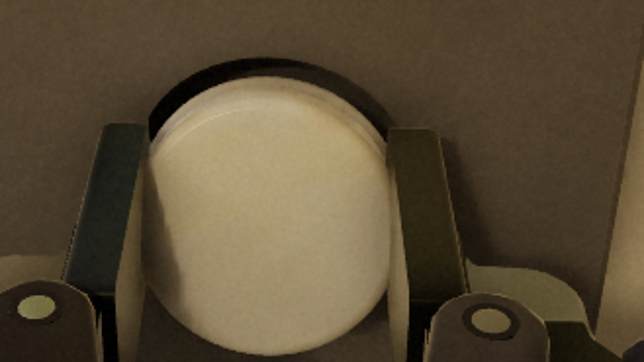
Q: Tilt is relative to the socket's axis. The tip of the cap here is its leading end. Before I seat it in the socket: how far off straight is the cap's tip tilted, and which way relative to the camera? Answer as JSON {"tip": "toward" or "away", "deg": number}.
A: {"tip": "away", "deg": 26}
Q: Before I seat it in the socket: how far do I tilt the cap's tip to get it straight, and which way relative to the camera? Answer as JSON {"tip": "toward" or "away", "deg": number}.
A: {"tip": "toward", "deg": 26}
